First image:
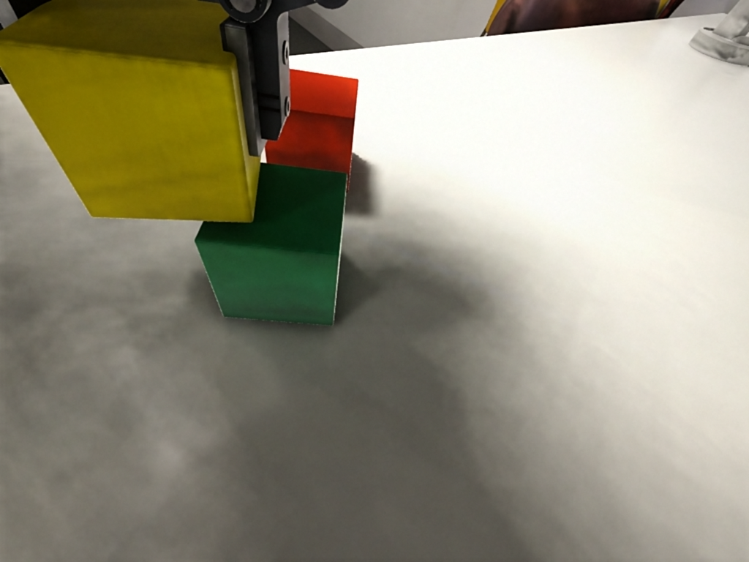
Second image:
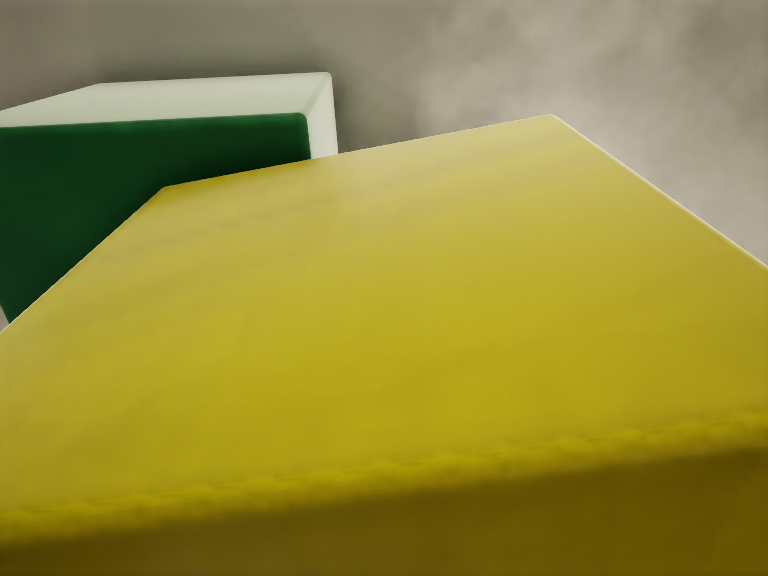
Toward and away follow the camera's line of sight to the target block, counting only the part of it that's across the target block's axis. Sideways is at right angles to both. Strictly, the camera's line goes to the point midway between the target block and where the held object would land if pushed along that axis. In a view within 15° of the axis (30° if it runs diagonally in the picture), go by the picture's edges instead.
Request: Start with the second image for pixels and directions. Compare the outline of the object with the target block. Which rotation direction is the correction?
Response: Clockwise
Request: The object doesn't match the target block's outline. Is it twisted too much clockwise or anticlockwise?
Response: anticlockwise
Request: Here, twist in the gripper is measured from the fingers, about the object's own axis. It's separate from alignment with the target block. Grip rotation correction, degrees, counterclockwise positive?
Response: -9°
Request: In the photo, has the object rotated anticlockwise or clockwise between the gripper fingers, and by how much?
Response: It has rotated 9° anticlockwise between the fingers.
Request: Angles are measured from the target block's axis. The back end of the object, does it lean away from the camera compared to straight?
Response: Yes
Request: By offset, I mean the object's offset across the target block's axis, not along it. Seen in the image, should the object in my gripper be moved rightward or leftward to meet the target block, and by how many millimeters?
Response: Leftward, 32.3 mm
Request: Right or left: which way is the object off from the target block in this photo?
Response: It's off to the right.
